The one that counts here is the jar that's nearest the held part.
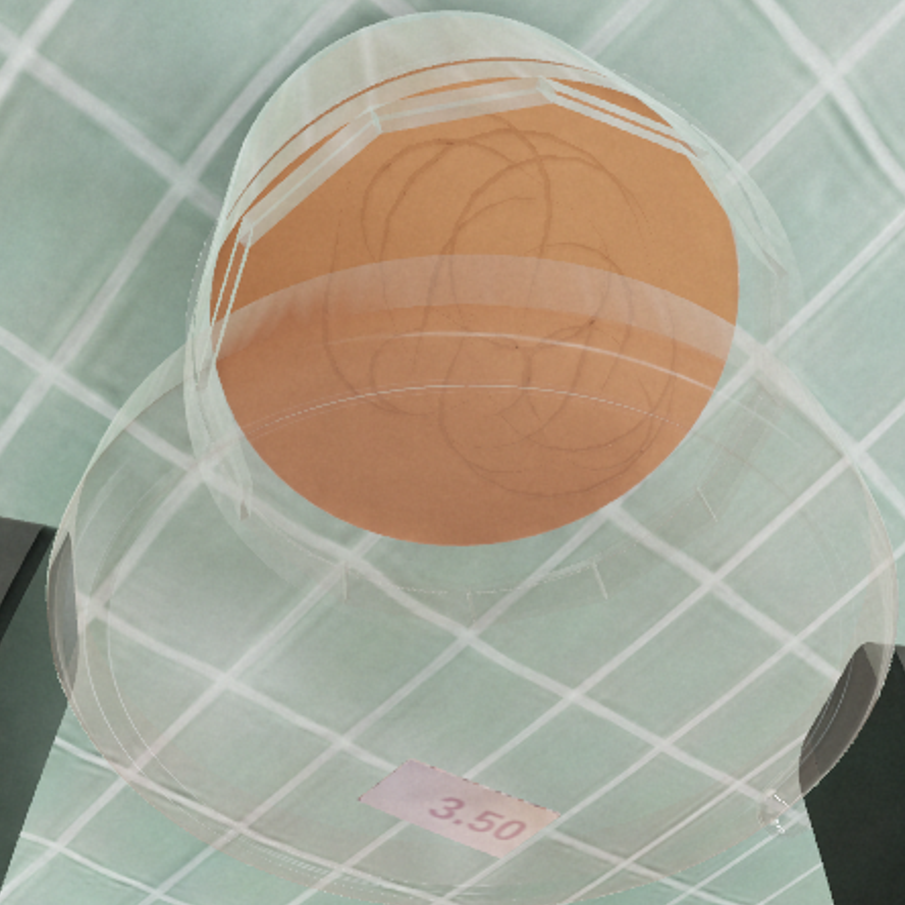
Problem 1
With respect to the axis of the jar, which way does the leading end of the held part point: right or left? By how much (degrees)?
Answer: Right, 9°

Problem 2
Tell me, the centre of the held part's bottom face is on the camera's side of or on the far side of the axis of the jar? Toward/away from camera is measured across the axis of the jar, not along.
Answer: Far side

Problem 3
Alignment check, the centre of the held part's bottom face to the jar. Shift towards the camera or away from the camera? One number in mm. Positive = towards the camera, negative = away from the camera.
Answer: 7.5

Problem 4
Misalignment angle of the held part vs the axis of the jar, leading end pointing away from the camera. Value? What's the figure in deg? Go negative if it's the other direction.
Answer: 0

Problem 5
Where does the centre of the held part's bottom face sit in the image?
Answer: (472, 632)

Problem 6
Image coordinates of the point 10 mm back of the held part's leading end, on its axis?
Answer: (472, 707)

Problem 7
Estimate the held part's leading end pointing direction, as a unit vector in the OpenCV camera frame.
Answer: [0.01, -0.57, 0.82]

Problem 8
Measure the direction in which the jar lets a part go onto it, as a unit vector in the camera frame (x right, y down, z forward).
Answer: [-0.14, -0.52, 0.84]

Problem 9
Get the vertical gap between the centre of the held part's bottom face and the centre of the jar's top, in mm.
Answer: 29.4 mm

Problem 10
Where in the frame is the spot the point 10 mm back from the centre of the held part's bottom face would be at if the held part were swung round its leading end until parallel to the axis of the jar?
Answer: (487, 703)

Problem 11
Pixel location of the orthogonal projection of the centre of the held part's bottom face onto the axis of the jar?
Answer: (564, 548)

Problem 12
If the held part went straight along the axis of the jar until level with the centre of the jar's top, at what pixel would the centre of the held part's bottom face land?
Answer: (437, 472)
